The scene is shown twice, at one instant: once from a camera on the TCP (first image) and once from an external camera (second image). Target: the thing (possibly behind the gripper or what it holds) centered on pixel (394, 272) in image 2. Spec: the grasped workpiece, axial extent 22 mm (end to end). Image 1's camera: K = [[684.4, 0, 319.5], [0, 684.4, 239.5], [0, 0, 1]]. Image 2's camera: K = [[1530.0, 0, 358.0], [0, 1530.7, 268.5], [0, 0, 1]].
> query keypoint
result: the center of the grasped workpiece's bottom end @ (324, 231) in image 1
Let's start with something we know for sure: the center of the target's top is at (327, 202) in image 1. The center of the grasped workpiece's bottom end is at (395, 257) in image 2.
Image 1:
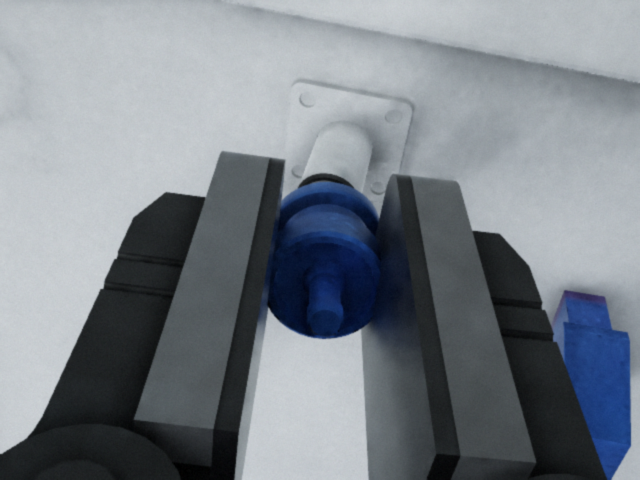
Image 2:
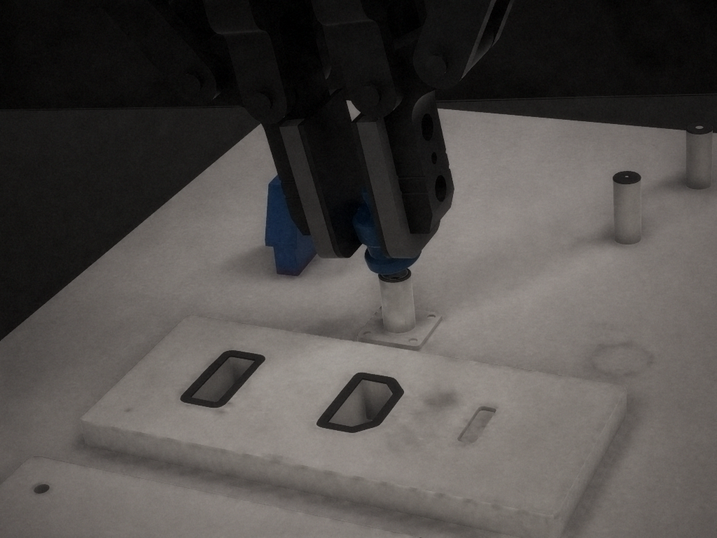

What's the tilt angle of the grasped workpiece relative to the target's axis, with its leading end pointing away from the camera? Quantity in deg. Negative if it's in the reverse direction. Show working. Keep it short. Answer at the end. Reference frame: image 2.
If it were straight, the grasped workpiece would be seen about 62° from end-on
It's seen about 54° from end-on
Its rear end leans 62 - 54 = 8° closer to the camera, so its leading end points farther from the camera
So: 8

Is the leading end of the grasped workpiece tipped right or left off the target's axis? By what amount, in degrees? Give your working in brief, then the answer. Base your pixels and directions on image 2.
Leading end at (395, 257)
10 mm back along its center line: (383, 227)
If it were straight, that would be at (391, 222)
The difference has a component of 9.3 px left
At about 4.01 px/mm, that's 9.3 / 4.01 = 2.3 mm
Its rear end leans asin(2.3 / 10) = 13° that way, so its leading end points right
So: Right, 13 degrees

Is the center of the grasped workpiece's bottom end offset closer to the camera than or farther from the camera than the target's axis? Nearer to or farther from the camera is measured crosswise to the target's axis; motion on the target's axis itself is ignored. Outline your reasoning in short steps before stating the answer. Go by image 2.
Image 2: leading end at (395, 257), target at (394, 272)
Image 1: leading end at (324, 231), target at (327, 202)
Let g be the gap along the axis, d the offset away from image 2's camera, and s the offset to the right in image 2
s ≈ 0.6 mm
In image 2 it looks 3.9 mm out along the axis: 0.88 g + 0.48 d = 3.9
In image 1 it looks 0.8 mm across the axis (right is positive): 0.54 d - 0.84 s = 0.8
Solving: g = 3.1 mm, d = 2.4 mm
So: Farther

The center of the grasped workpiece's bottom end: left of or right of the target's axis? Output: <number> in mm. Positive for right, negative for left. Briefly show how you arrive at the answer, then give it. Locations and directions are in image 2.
Leading end at (395, 257), target at (394, 272)
Gap along the axis ≈ 3.1 mm
Pushed straight on, it lands at (396, 268)
Its miss has a component of 2.3 px right
Scale that way ≈ 3.95 px/mm
Offset = 2.3 / 3.95 = 0.6 mm
So: 0.6

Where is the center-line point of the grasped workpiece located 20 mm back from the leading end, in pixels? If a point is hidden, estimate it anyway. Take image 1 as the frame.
(325, 311)

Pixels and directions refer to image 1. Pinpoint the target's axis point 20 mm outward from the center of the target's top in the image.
(295, 305)

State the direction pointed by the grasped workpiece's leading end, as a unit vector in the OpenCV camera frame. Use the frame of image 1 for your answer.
[0.00, -0.42, 0.91]

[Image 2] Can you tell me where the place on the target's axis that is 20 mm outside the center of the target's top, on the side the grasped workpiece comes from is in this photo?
(387, 201)

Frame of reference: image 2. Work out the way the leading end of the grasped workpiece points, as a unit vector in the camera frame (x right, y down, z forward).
[0.32, 0.75, 0.58]

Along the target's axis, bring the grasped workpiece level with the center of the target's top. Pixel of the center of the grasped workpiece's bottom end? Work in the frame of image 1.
(328, 218)

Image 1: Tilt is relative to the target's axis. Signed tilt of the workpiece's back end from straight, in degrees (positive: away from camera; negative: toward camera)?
-15°

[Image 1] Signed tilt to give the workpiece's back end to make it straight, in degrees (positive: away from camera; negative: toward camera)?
+15°

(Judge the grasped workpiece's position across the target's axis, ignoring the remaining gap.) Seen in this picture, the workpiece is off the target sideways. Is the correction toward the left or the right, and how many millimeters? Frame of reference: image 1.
Toward the left, 0.8 mm

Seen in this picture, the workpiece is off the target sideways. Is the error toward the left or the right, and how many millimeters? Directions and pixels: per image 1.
Toward the right, 0.8 mm

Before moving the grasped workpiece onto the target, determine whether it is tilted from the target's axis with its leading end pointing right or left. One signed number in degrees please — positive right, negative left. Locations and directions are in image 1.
-7

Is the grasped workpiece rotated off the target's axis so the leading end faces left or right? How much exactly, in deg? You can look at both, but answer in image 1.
Left, 7 degrees
